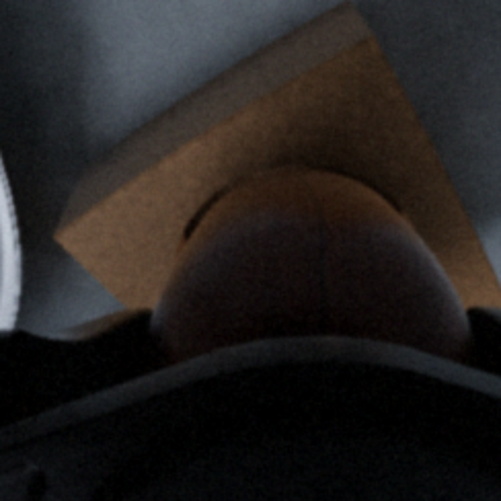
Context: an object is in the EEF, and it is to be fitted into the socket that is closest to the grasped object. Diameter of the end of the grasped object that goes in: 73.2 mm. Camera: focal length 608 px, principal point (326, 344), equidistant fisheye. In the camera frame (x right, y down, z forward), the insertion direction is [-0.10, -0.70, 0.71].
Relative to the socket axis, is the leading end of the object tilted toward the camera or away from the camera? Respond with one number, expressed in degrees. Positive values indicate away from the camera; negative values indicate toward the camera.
4
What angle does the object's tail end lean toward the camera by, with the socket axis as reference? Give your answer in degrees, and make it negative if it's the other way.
4
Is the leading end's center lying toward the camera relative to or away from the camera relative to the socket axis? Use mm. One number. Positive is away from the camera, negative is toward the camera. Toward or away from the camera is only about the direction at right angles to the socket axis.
-8
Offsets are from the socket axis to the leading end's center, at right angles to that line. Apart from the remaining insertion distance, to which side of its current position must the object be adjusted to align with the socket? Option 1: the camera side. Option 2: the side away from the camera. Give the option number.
2
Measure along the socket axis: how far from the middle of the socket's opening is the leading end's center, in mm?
8 mm
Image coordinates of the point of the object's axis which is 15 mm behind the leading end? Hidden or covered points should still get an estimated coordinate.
(302, 301)
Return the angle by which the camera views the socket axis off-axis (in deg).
38
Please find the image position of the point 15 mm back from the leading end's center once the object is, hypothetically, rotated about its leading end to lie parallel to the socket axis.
(303, 304)
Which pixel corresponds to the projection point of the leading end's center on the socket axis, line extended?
(300, 292)
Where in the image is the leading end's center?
(300, 270)
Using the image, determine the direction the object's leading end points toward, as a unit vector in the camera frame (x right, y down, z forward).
[-0.08, -0.64, 0.76]
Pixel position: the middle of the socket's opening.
(298, 274)
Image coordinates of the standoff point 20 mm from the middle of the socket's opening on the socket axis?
(303, 318)
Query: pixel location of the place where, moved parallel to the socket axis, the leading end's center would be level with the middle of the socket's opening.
(298, 253)
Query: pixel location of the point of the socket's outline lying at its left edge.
(177, 288)
